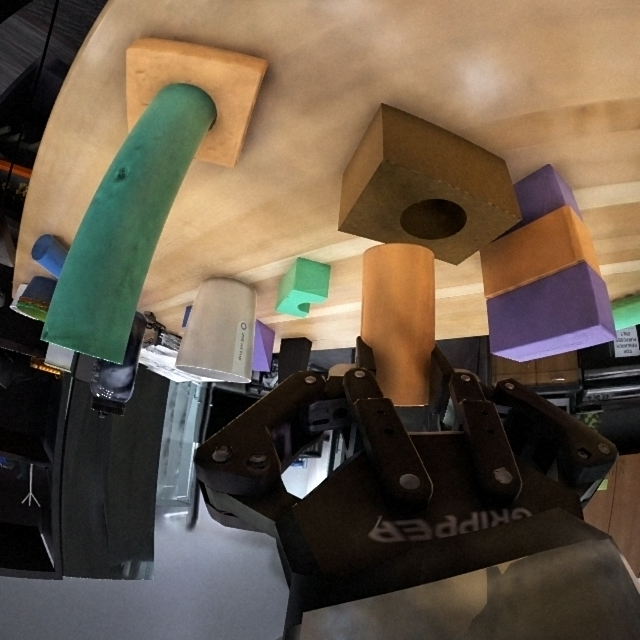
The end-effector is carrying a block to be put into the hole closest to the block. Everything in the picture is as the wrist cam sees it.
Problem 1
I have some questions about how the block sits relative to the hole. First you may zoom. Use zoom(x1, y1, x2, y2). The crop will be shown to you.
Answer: zoom(270, 160, 610, 500)
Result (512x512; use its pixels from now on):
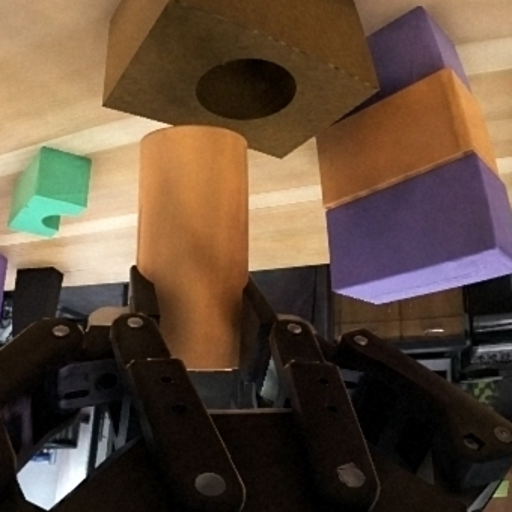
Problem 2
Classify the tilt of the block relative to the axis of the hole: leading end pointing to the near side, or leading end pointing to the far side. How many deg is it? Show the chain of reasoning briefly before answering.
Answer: If it were straight, the block would be seen about 59° from end-on
It's seen about 71° from end-on
Its rear end leans 71 - 59 = 12° to the far side, so its leading end points to the near side
Answer: Near side, 12°
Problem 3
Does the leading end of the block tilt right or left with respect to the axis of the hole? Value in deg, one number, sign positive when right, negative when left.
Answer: 1
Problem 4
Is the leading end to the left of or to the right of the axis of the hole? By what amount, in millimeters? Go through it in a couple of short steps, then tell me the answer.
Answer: Leading end at (193, 143), hole at (246, 91)
Gap along the axis ≈ 25.2 mm
Pushed straight in, it lands at (192, 87)
Its miss has a component of 53.5 px left
Scale that way ≈ 2.62 px/mm
Offset = 53.5 / 2.62 = 20.4 mm
Answer: Left, 20.4 mm
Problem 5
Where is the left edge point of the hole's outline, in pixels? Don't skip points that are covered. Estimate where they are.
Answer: (195, 93)
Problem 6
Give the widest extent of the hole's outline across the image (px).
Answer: 101 px
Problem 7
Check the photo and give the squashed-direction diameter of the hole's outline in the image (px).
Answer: 61 px
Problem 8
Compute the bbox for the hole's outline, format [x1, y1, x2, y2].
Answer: [195, 58, 296, 120]
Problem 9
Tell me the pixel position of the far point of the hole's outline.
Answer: (245, 120)
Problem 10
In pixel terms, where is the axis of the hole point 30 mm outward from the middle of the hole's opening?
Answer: (251, 160)
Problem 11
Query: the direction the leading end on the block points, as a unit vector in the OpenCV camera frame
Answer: [0.06, -0.99, 0.13]
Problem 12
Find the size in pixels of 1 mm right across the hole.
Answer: 2.6
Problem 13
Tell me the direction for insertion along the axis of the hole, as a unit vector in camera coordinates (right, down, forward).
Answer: [0.10, -0.94, 0.32]
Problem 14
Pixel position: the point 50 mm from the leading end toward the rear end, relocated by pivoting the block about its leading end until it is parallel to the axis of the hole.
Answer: (191, 282)
